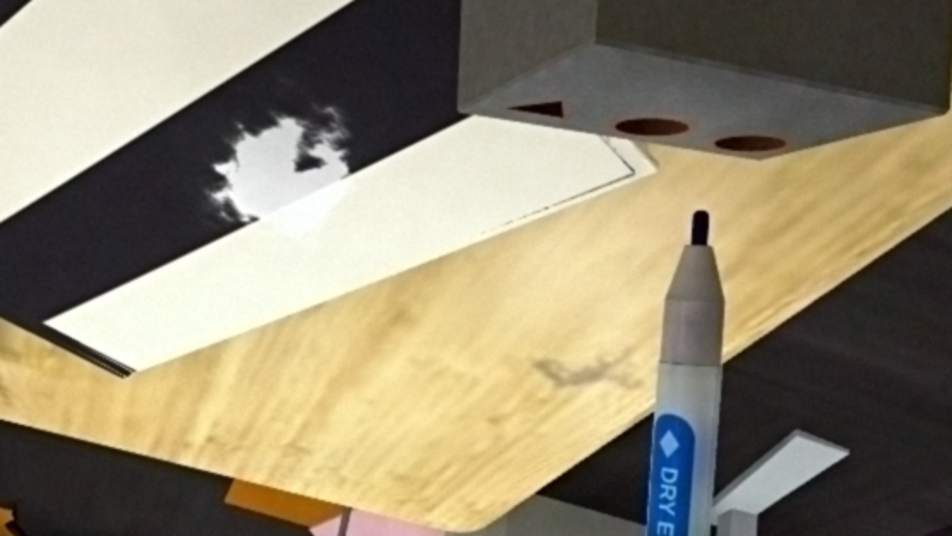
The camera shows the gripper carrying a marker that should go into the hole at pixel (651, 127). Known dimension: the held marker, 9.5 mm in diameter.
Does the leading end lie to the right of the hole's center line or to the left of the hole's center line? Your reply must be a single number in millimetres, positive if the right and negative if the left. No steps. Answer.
+7.8

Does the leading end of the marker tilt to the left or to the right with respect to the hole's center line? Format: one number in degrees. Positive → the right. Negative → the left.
+1

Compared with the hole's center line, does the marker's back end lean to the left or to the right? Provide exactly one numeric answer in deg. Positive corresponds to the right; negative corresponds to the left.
-1

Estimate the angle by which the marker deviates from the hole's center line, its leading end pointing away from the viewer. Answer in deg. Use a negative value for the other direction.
-6
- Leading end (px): [701, 210]
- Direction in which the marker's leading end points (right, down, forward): [0.04, -0.99, -0.17]
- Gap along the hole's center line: 11.7 mm
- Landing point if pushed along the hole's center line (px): [706, 128]
